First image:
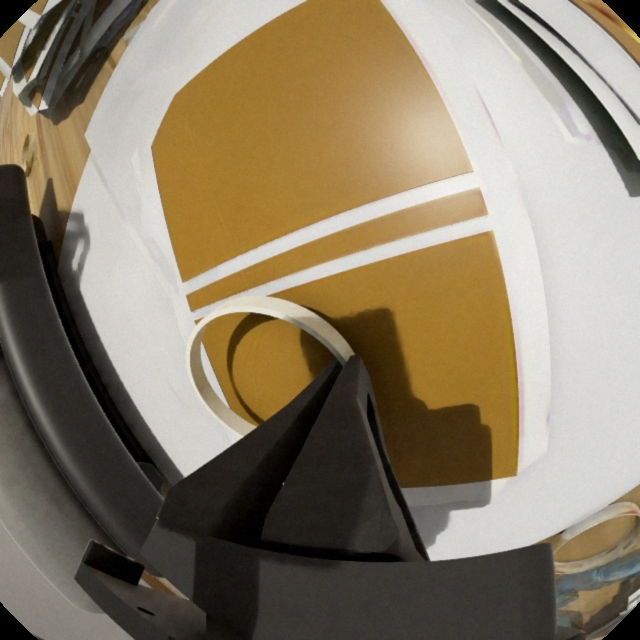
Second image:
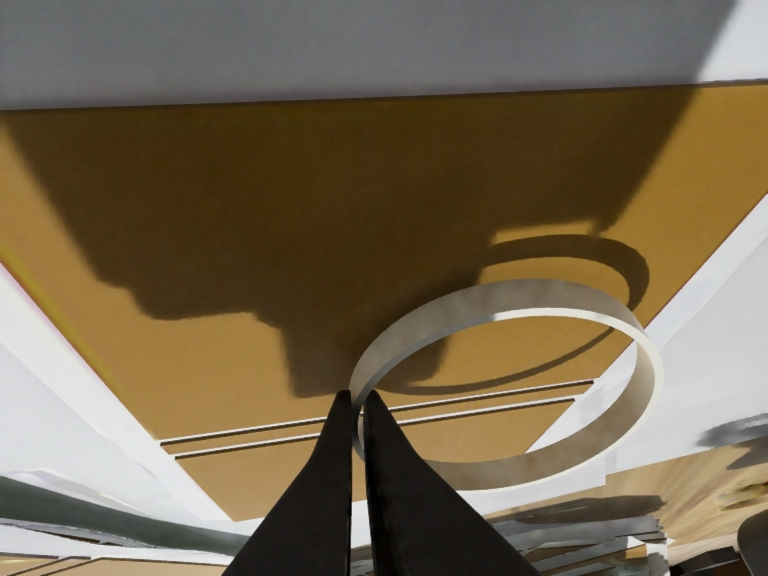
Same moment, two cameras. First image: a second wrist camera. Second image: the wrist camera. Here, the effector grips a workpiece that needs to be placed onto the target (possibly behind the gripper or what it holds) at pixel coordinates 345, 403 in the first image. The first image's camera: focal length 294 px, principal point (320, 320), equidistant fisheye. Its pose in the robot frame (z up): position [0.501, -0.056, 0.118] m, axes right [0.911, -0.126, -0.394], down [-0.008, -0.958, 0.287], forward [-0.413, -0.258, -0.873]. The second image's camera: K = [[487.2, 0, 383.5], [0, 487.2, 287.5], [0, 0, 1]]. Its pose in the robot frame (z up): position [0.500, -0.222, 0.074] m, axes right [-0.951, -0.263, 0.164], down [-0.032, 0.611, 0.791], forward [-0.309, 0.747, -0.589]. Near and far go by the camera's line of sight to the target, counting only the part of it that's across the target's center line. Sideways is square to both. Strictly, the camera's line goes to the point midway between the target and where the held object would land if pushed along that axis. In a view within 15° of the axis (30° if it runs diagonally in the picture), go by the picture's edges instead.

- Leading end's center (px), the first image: (273, 380)
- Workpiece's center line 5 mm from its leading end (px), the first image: (269, 387)
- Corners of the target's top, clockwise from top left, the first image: (191, 320), (493, 228), (518, 477), (265, 480)
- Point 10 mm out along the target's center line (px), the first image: (337, 415)
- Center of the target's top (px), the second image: (410, 313)
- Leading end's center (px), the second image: (495, 390)
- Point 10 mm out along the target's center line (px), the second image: (418, 348)
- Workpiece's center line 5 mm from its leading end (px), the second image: (499, 405)
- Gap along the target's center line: 13.5 mm
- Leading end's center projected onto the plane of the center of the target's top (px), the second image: (481, 348)
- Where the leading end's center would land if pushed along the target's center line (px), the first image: (287, 367)
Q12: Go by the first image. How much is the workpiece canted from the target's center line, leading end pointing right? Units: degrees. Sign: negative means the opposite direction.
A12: -13
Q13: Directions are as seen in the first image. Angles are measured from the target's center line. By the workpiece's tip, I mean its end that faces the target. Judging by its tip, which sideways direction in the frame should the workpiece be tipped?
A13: Right
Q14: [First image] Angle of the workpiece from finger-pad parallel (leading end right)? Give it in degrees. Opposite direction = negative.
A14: 0
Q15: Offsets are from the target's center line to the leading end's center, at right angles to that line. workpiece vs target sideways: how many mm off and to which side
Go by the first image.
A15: 31.9 mm, left
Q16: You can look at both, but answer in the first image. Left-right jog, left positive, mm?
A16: -31.9 mm
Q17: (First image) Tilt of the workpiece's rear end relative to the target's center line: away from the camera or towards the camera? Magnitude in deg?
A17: Away, 3°
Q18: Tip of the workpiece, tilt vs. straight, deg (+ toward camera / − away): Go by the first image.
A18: 3°
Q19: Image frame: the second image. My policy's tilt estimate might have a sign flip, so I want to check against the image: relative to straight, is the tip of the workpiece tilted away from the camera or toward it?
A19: The tip is tilted away from the camera.
